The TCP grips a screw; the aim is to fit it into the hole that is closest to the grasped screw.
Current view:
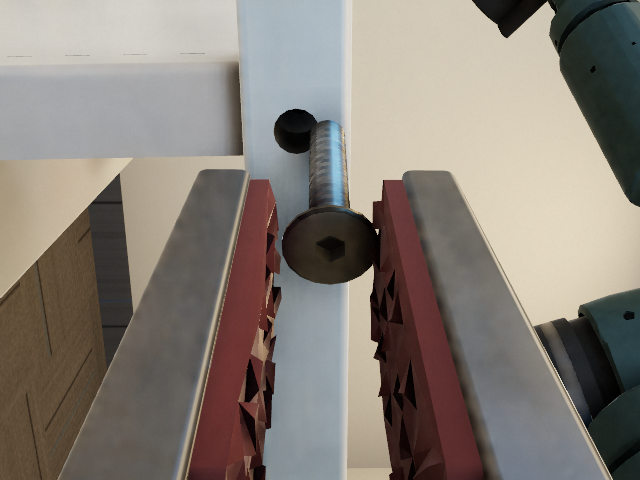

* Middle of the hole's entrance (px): (296, 131)
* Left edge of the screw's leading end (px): (309, 133)
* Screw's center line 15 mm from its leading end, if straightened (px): (331, 165)
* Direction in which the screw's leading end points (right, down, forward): [0.00, -0.60, 0.80]
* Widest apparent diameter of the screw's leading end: 35 px
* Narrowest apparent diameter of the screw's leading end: 31 px
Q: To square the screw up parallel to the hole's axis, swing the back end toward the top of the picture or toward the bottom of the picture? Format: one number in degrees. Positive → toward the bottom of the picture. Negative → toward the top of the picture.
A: -14
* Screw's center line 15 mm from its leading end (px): (328, 193)
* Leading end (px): (327, 133)
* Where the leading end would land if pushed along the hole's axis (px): (326, 129)
